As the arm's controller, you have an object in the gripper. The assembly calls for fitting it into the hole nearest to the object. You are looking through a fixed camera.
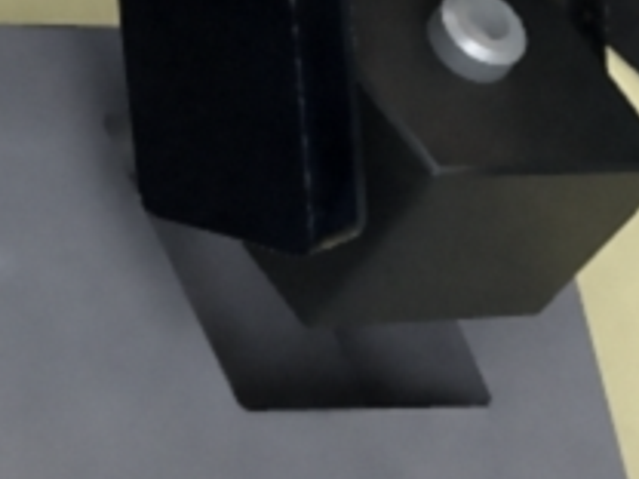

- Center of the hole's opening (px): (303, 265)
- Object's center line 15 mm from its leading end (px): (422, 128)
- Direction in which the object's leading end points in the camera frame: [-0.42, 0.56, 0.71]
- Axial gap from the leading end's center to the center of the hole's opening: 6.4 mm
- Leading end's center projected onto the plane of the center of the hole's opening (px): (303, 243)
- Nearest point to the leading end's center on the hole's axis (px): (346, 243)
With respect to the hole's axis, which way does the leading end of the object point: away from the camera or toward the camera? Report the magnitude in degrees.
2° away
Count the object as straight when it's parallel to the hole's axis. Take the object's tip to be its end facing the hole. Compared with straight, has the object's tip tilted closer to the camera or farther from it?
Farther from the camera.
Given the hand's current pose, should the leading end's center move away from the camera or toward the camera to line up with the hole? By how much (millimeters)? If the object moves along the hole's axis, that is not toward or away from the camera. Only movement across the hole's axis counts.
1.2 mm toward
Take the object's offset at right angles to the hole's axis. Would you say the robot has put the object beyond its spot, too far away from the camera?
Yes
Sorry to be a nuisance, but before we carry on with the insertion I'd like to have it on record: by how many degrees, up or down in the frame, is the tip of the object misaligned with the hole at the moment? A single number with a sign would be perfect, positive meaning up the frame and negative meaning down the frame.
-16°
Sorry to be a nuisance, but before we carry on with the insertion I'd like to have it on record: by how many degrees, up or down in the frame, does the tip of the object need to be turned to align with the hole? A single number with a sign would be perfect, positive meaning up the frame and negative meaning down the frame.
+16°
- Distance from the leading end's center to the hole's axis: 2.1 mm
